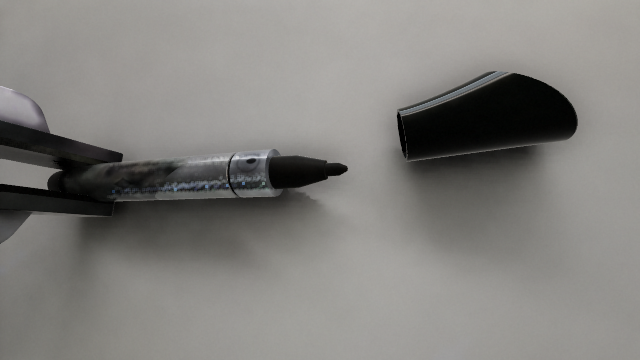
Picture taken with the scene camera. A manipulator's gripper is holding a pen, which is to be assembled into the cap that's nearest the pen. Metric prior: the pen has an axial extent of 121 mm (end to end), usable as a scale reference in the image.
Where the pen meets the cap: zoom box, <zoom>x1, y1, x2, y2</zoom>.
<zoom>220, 50, 420, 250</zoom>
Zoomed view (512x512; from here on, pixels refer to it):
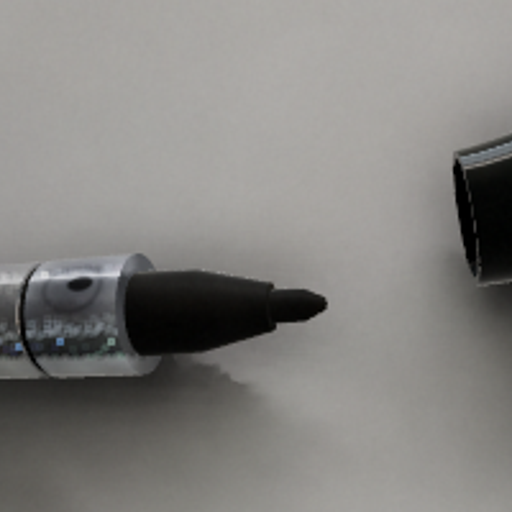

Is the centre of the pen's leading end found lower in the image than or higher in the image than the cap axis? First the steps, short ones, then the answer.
Leading end at (327, 303), cap at (465, 219)
Gap along the axis ≈ 17.2 mm
Pushed straight in, it lands at (477, 276)
Its miss has a component of 58.4 px toward the bottom of the picture
Scale that way ≈ 8.78 px/mm
Offset = 58.4 / 8.78 = 6.7 mm
Final answer: lower

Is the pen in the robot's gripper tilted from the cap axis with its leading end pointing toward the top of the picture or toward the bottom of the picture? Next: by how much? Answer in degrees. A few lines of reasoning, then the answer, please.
Leading end at (327, 303)
30 mm back along its center line: (99, 316)
If it were straight, that would be at (99, 345)
The difference has a component of 28.0 px toward the top of the picture
At about 7.71 px/mm, that's 28.0 / 7.71 = 3.6 mm
Its tail end leans asin(3.6 / 30) = 7° that way, so its leading end points toward the bottom of the picture
Final answer: down, 7°
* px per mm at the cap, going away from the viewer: 1.0
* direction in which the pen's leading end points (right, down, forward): [0.97, -0.05, -0.25]
